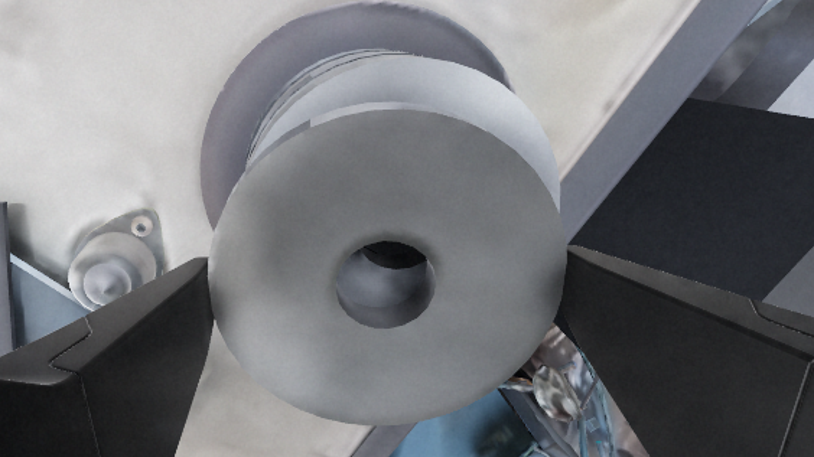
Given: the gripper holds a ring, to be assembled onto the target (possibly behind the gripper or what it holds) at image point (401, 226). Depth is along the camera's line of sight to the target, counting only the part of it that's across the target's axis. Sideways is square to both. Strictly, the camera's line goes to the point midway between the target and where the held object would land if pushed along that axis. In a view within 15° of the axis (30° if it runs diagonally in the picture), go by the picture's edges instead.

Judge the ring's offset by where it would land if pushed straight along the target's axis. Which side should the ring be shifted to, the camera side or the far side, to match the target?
The camera side, 4.2 mm.

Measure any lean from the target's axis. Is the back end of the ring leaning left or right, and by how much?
Left, 4.9°

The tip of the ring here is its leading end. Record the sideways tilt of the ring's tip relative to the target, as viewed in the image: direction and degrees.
Right, 4.9°

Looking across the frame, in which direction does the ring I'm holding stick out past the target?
To the left.

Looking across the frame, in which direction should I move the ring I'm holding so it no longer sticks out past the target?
To the right.
